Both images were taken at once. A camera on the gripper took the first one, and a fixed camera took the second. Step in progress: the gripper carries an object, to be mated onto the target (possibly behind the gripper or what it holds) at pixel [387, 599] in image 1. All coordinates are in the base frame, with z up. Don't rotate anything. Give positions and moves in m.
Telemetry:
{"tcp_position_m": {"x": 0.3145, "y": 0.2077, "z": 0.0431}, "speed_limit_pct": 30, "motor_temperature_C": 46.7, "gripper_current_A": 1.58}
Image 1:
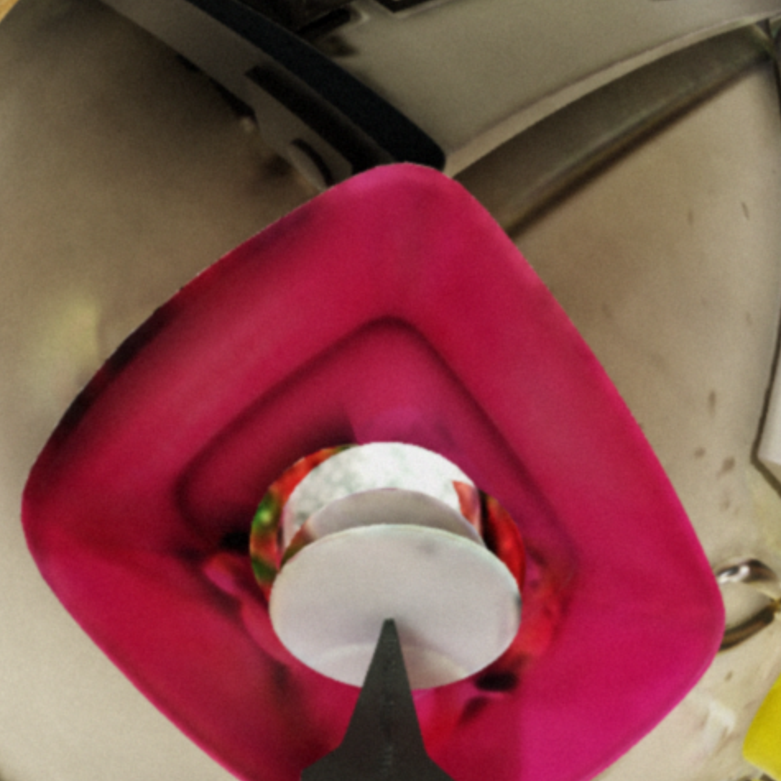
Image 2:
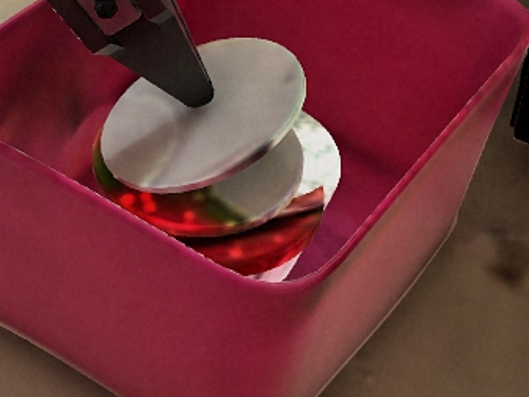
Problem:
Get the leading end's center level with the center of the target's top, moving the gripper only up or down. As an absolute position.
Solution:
{"x": 0.3145, "y": 0.2077, "z": 0.0309}
